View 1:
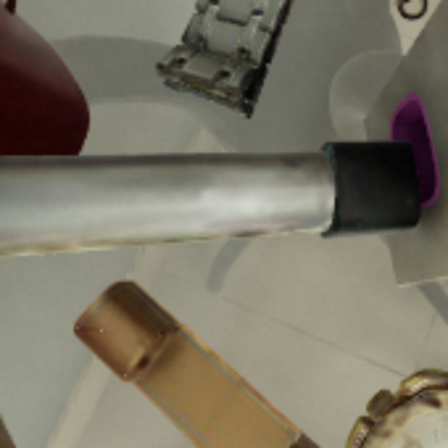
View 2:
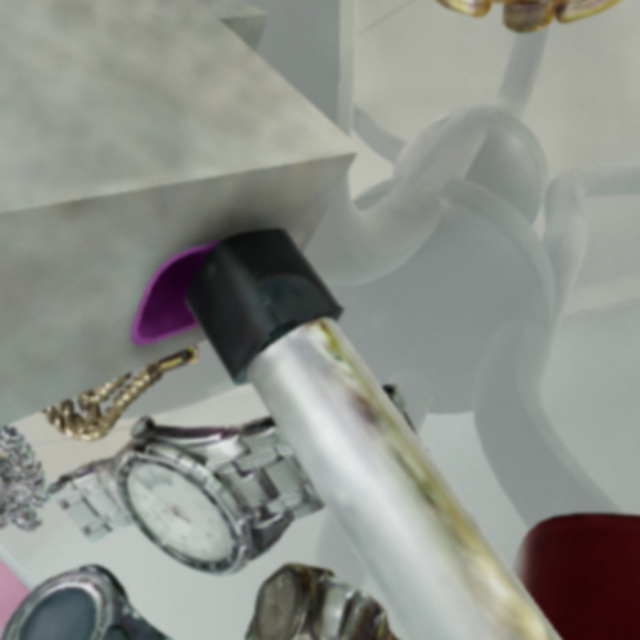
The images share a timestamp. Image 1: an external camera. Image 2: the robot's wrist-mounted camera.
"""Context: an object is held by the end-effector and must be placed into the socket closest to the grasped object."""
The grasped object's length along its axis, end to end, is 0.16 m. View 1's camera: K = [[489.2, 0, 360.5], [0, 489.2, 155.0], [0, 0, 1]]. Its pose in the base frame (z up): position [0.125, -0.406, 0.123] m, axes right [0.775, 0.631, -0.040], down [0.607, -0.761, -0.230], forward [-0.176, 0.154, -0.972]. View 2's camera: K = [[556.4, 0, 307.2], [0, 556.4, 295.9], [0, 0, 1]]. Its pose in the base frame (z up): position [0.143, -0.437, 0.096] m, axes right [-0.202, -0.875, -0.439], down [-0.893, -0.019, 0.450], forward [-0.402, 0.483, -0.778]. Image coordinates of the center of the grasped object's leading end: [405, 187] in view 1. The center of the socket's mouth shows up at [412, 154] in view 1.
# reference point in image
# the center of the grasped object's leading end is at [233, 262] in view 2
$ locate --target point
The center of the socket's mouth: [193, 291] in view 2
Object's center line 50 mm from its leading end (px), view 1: [62, 203]
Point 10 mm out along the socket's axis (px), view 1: [352, 161]
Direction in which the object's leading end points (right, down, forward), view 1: [0.93, -0.02, 0.36]
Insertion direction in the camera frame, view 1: [0.95, -0.11, 0.28]
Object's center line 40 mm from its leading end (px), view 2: [417, 540]
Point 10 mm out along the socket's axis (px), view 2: [239, 346]
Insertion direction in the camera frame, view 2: [-0.64, -0.70, 0.33]
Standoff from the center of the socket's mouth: 0.5 mm
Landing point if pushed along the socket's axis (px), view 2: [231, 260]
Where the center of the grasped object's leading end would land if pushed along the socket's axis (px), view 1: [407, 186]
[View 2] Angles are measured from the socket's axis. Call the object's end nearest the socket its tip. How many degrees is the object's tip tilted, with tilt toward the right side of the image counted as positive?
7°
